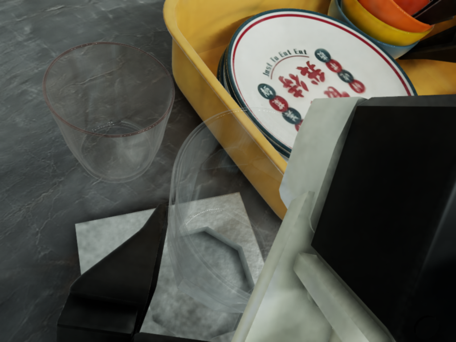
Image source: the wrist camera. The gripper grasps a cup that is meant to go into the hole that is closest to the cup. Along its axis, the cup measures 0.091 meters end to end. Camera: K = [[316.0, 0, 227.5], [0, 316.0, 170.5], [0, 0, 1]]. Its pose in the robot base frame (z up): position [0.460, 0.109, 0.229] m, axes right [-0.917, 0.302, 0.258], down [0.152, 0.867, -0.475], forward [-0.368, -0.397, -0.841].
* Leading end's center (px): (218, 255)
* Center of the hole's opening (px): (201, 280)
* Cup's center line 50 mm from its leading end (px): (245, 228)
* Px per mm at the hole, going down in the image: 1.7
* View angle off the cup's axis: 21.5°
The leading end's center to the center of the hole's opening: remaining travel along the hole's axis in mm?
Hard to tell when looking along the axis: roughly 0 to 15 mm. A look from the side would help.
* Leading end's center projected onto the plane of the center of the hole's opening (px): (214, 259)
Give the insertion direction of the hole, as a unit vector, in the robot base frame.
[0.00, 0.00, -1.00]
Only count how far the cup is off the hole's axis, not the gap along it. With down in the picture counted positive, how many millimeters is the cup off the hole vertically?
-13 mm
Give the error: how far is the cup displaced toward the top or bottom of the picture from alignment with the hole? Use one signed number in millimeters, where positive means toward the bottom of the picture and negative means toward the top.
-13 mm
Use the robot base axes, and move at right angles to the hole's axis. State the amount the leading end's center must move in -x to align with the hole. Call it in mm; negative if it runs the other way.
-12
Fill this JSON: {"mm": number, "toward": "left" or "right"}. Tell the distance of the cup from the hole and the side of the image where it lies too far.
{"mm": 8, "toward": "right"}
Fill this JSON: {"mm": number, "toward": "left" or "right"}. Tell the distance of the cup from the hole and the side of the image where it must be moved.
{"mm": 8, "toward": "left"}
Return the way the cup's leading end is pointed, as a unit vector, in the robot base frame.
[0.04, 0.01, -1.00]
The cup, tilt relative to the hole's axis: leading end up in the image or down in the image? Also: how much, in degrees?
Down, 1.0°
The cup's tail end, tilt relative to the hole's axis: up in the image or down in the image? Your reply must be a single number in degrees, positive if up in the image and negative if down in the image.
+1.0
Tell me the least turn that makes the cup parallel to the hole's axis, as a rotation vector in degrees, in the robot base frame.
[0, 2, 0]
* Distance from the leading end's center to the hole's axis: 15 mm
